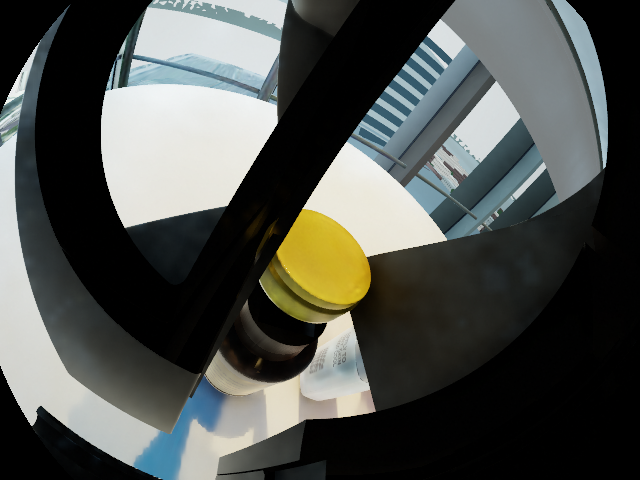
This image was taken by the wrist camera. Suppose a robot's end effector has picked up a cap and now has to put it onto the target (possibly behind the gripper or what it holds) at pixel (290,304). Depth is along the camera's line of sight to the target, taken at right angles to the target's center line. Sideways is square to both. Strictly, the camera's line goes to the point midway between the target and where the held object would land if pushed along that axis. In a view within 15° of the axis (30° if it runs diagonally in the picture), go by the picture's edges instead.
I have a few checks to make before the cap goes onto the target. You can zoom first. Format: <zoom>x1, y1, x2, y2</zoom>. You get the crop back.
<zoom>210, 250, 380, 420</zoom>
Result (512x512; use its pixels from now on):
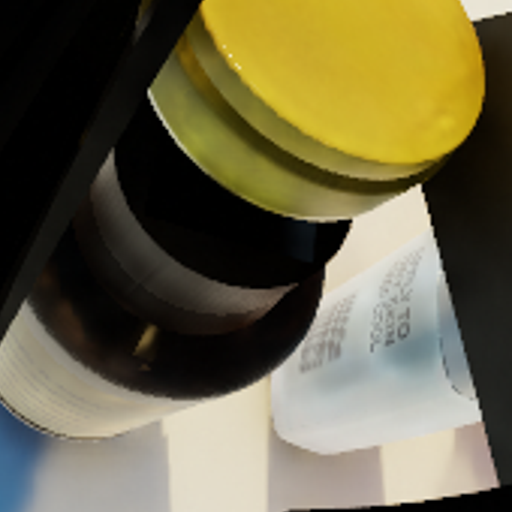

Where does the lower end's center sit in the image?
(290, 68)

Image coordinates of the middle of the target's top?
(241, 163)

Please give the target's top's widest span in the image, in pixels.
263

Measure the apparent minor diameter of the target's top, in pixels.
211

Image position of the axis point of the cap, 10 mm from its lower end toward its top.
(333, 22)

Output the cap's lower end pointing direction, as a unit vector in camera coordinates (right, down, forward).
[-0.53, 0.60, 0.60]

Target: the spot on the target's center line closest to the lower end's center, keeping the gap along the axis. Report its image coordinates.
(266, 135)

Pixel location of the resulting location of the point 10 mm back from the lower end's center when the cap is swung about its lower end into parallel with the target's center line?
(329, 20)

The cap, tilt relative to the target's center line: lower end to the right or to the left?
Left

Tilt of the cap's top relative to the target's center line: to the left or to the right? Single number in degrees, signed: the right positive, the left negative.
+3

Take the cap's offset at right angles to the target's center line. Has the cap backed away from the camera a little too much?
Yes
